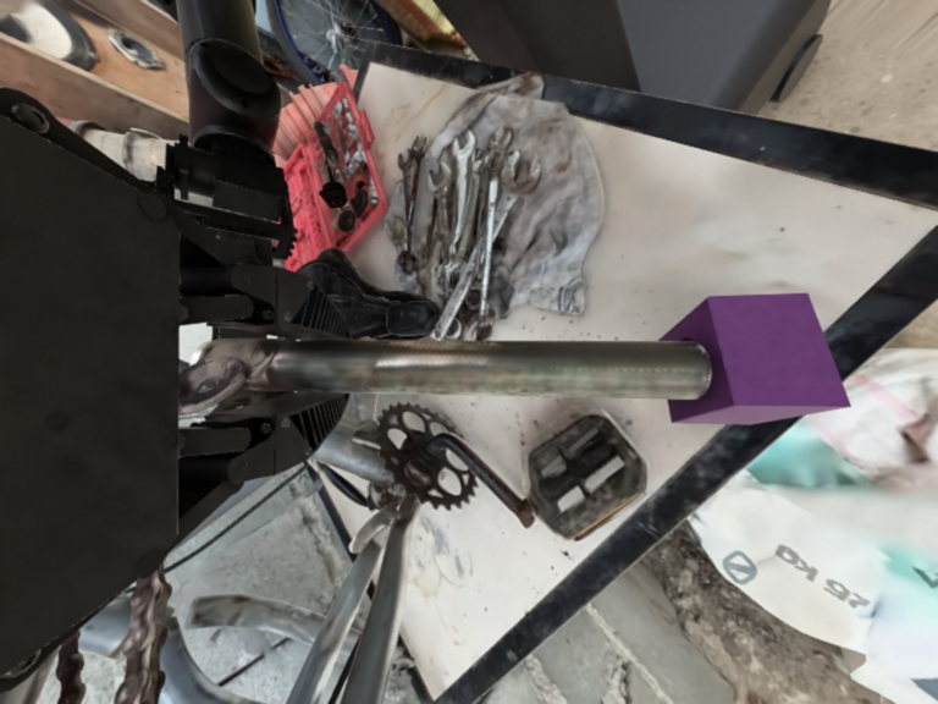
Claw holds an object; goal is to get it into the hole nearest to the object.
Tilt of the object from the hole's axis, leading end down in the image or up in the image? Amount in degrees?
Down, 1 deg

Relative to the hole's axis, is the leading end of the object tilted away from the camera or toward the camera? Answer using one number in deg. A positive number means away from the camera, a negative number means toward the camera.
3

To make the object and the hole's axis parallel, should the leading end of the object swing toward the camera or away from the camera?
Toward

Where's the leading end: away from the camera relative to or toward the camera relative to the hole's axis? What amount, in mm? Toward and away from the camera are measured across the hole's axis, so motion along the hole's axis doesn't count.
Toward, 11 mm

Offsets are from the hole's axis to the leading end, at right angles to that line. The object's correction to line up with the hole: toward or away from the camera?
Away

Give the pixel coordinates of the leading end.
(692, 370)

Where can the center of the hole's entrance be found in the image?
(686, 368)

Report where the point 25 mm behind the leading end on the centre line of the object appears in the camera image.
(637, 369)

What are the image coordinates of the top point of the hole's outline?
(685, 337)

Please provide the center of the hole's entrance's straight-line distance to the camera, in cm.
19.3 cm

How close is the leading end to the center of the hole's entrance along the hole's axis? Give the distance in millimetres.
3 mm

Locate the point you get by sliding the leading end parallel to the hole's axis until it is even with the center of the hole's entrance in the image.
(699, 370)
